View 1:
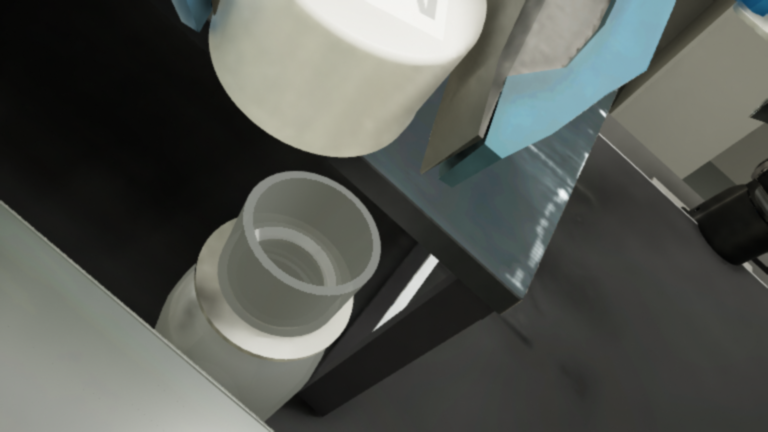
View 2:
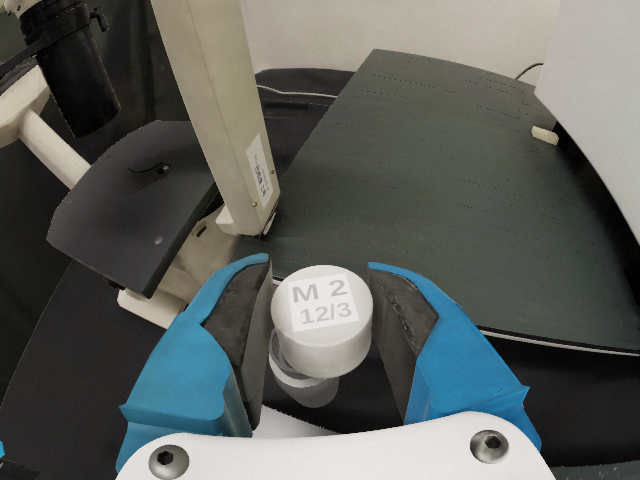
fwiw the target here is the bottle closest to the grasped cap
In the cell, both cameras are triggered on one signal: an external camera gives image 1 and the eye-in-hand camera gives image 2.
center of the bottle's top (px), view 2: (297, 343)
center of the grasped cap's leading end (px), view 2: (325, 336)
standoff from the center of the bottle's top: 36 mm
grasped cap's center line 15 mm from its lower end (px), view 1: (350, 6)
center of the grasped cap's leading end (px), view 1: (320, 61)
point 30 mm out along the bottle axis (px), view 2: (290, 325)
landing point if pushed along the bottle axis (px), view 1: (263, 175)

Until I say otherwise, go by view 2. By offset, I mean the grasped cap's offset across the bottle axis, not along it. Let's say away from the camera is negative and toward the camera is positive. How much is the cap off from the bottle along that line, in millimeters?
+11 mm

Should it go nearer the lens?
No
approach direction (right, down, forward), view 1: [-0.47, 0.55, 0.69]
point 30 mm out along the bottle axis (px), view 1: (372, 148)
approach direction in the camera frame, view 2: [0.04, 0.60, 0.80]

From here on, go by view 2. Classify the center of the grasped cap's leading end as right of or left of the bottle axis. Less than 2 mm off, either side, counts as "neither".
right

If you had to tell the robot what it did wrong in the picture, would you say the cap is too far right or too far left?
I'd say it's too far right.
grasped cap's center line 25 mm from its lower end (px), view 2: (321, 303)
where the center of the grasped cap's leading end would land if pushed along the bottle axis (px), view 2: (326, 356)
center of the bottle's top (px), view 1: (316, 229)

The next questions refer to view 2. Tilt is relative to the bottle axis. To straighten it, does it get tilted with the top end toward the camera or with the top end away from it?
Top toward

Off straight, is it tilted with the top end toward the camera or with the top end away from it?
Top away
